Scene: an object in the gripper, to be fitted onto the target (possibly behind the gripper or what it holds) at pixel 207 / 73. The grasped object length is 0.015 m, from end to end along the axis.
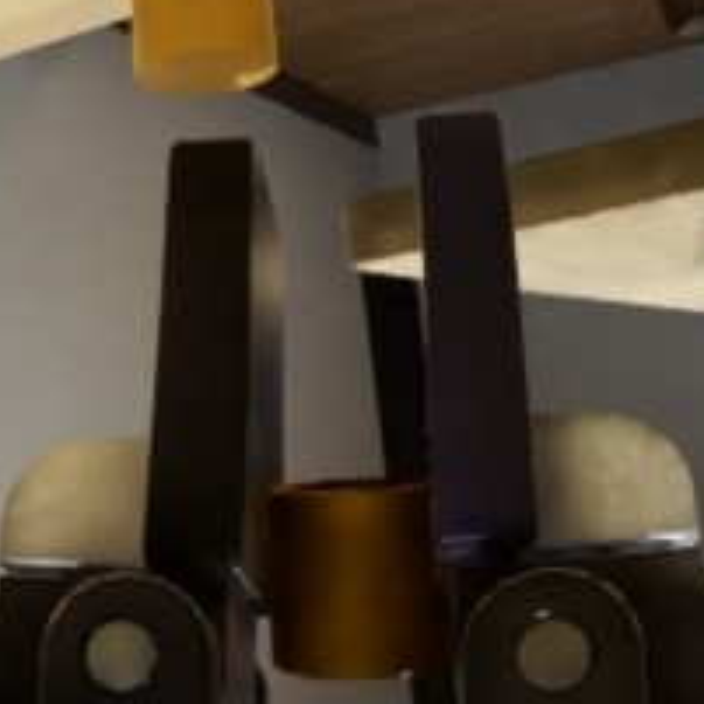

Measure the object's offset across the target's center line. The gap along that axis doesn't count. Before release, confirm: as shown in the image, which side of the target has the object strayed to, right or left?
Right
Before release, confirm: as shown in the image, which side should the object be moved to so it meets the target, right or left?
Left
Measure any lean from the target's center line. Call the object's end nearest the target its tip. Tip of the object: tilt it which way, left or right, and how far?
4° to the left
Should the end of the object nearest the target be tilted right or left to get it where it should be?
left
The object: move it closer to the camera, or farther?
Closer
